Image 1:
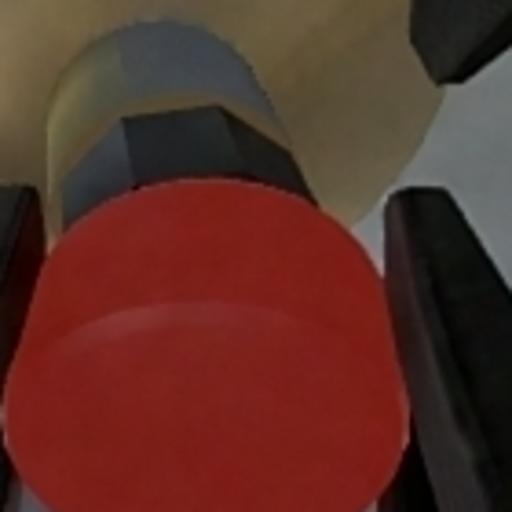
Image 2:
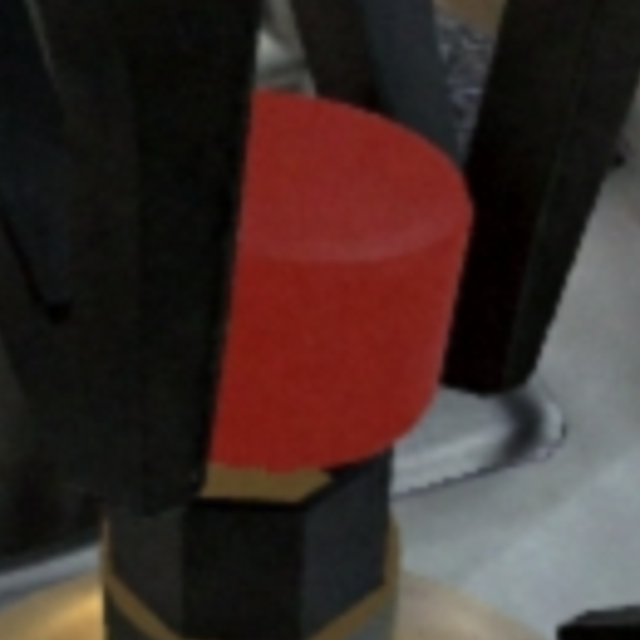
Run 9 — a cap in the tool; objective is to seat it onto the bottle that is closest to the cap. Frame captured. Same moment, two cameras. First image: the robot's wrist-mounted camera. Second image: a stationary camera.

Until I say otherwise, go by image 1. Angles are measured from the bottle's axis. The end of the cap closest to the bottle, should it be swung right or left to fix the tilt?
It should be swung left.
